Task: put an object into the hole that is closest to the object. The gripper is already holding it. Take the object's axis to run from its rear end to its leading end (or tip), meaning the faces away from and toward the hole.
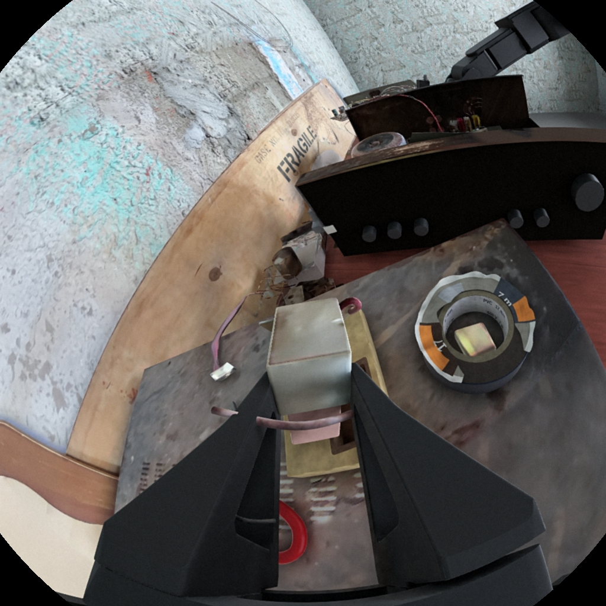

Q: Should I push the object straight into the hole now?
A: No. Tilt the object's rear end 21° left and 21° down in the image, pivoting on its leading end. Shift the object 15 mm right and 3 mm up in the image. Then push it straight in.
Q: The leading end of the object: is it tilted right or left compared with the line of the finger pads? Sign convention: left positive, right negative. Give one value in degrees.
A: 0
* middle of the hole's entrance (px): (350, 404)
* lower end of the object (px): (314, 410)
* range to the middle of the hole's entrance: 13.4 cm
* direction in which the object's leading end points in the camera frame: [0.12, 0.88, 0.47]
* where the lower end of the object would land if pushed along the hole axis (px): (323, 415)
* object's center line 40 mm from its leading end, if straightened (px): (264, 383)
